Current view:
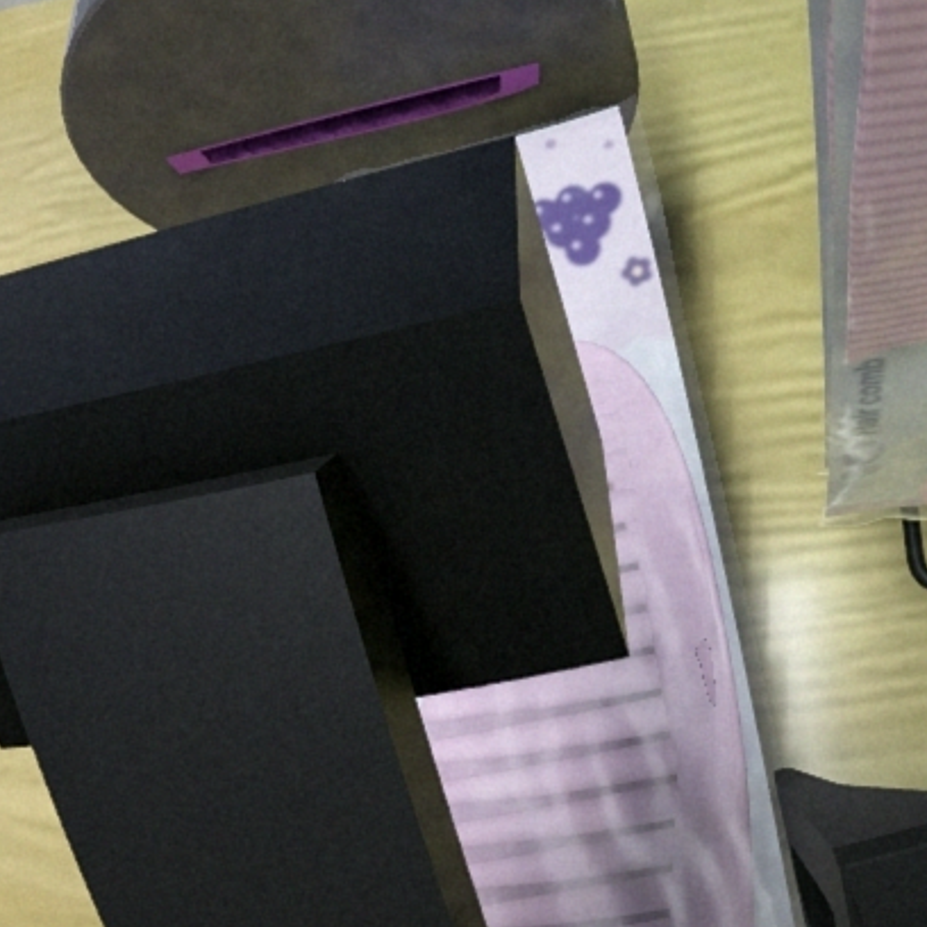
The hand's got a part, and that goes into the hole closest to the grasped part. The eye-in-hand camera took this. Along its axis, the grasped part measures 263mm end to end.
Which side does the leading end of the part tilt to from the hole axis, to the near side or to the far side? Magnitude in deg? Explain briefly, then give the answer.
If it were straight, the part would be seen about 52° from end-on
It's seen about 55° from end-on
Its rear end leans 55 - 52 = 3° to the far side, so its leading end points to the near side
Final answer: 3 degrees to the near side

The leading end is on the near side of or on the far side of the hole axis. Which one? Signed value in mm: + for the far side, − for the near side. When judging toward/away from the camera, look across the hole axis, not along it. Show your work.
Leading end at (480, 137), hole at (350, 123)
Gap along the axis ≈ 10.1 mm
Pushed straight in, it lands at (476, 98)
Its miss has a component of 16.7 px to the near side
Scale that way ≈ 3.07 px/mm
Offset = 16.7 / 3.07 = 5.4 mm
Final answer: -5.4

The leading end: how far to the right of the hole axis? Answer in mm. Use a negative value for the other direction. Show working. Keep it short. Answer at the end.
Leading end at (480, 137), hole at (350, 123)
Gap along the axis ≈ 10.1 mm
Pushed straight in, it lands at (476, 98)
Its miss has a component of 127.0 px right
Scale that way ≈ 4.85 px/mm
Offset = 127.0 / 4.85 = 26.2 mm
Final answer: 26.2

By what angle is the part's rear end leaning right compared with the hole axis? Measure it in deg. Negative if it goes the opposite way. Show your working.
Leading end at (480, 137)
50 mm back along its center line: (520, 364)
If it were straight, that would be at (503, 360)
The difference has a component of 17.0 px right
At about 5.62 px/mm, that's 17.0 / 5.62 = 3.0 mm
Its rear end leans asin(3.0 / 50) = 3° that way, so its leading end points left
Final answer: 3
